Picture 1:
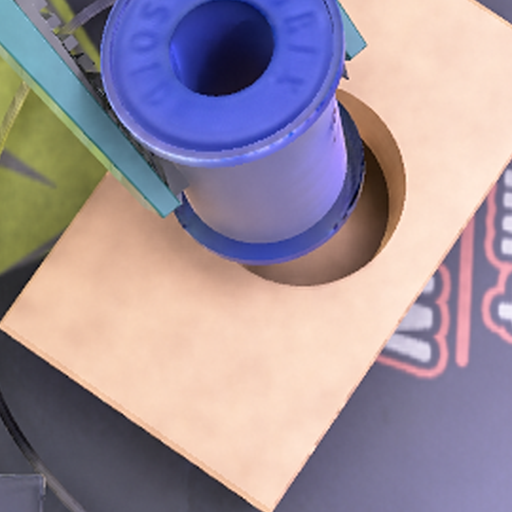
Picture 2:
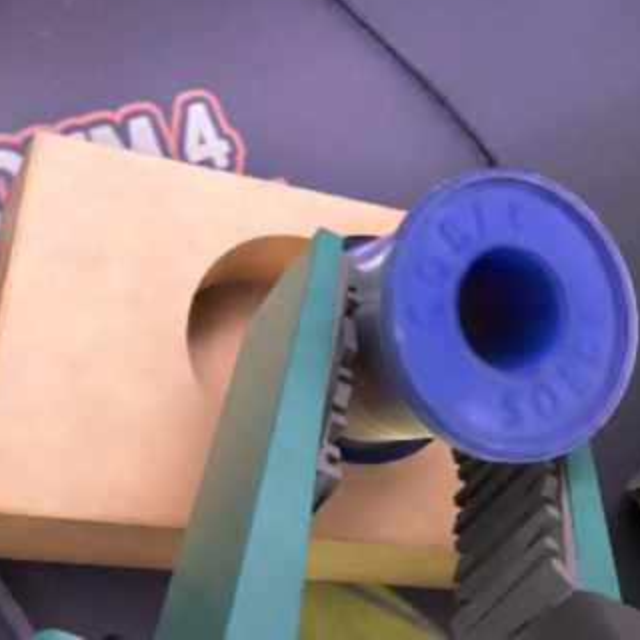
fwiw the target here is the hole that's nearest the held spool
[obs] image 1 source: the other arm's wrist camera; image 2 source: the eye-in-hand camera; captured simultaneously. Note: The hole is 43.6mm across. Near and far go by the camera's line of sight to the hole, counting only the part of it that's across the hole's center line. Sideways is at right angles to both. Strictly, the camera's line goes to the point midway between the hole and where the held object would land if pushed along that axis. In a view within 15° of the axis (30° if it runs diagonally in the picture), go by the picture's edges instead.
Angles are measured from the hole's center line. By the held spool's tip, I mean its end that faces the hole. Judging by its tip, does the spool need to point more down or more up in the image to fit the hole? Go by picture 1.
up

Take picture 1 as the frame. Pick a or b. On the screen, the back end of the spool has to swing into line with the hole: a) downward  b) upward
a

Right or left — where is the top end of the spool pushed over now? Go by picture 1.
It is pushed over to the left.

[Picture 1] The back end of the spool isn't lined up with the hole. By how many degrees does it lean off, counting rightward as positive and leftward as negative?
-11°

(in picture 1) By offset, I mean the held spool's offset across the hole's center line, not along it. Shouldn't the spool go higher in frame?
Yes

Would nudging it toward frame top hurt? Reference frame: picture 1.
No

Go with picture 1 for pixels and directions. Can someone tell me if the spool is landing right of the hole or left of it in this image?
It's landing left of it.

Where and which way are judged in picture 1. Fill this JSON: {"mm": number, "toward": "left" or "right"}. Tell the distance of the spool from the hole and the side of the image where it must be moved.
{"mm": 9, "toward": "right"}

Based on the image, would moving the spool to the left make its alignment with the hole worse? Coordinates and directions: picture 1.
Yes
